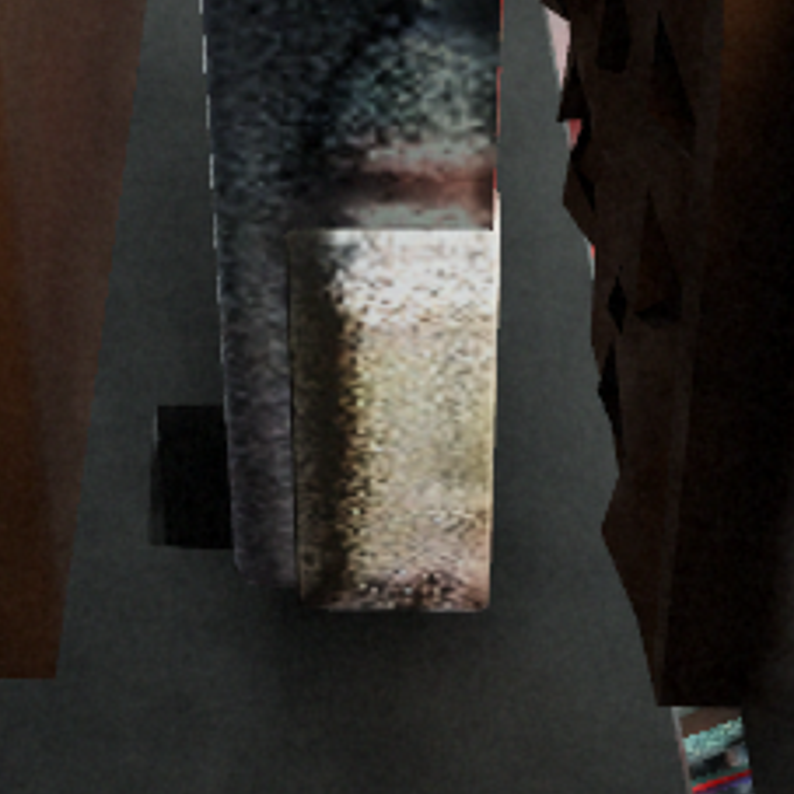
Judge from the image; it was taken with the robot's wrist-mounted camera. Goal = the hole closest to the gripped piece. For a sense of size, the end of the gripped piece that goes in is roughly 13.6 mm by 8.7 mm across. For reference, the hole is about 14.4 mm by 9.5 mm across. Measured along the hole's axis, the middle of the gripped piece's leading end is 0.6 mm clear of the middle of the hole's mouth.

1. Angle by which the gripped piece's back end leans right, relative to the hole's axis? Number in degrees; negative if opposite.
0

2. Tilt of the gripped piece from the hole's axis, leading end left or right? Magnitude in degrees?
0 deg

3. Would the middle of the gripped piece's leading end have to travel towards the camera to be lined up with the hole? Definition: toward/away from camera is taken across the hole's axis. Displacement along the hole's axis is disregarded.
No

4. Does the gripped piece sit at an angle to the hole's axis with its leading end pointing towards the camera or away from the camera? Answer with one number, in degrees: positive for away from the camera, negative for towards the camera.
0

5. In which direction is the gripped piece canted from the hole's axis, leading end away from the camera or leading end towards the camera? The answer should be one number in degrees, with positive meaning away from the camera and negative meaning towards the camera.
0

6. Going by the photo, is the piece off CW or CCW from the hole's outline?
It's off 2° CW.

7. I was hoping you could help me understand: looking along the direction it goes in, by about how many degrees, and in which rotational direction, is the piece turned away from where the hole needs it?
2° clockwise
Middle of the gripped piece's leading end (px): (365, 547)
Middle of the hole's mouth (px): (275, 473)
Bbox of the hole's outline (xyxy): [147, 400, 406, 551]
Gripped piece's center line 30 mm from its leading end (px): (360, 143)
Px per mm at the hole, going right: 17.4
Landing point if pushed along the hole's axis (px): (365, 554)
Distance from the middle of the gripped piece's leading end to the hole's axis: 7 mm
